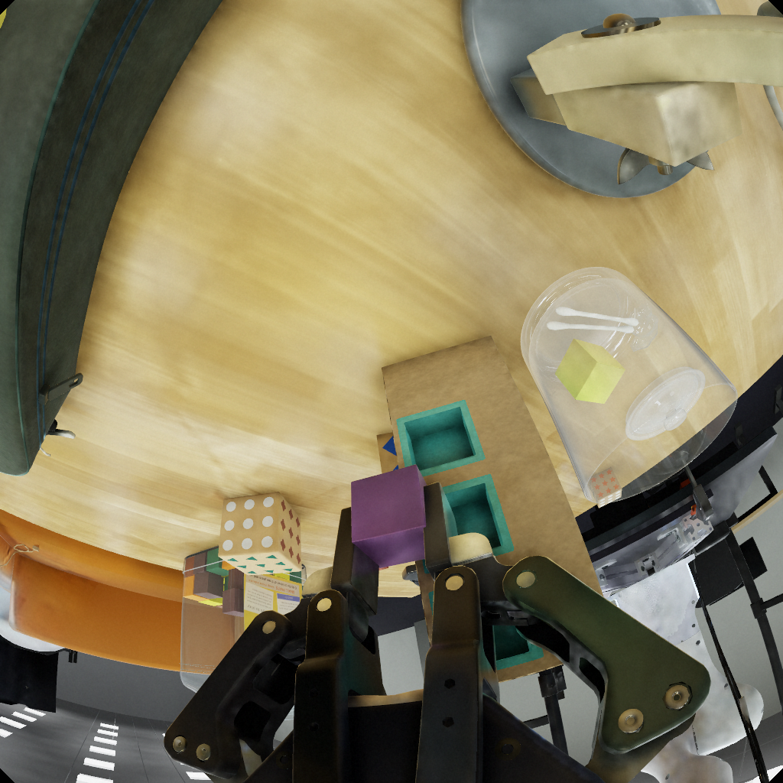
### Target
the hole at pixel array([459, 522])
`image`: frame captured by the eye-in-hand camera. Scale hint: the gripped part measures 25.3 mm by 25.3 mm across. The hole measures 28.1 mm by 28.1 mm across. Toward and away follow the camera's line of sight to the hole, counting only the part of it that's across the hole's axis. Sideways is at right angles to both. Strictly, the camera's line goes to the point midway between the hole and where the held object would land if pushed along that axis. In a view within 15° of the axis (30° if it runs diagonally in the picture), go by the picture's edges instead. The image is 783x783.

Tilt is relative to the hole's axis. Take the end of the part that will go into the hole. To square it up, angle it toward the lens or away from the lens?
Away from the lens

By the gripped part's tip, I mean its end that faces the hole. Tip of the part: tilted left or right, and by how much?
Right by 2°

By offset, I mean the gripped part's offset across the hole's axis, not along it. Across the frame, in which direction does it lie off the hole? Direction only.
left

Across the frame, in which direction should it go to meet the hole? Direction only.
right

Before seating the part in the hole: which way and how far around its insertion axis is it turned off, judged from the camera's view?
clockwise 2°

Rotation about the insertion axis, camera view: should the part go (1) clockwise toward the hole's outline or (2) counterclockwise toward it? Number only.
2

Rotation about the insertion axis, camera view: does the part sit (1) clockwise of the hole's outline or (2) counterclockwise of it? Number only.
1
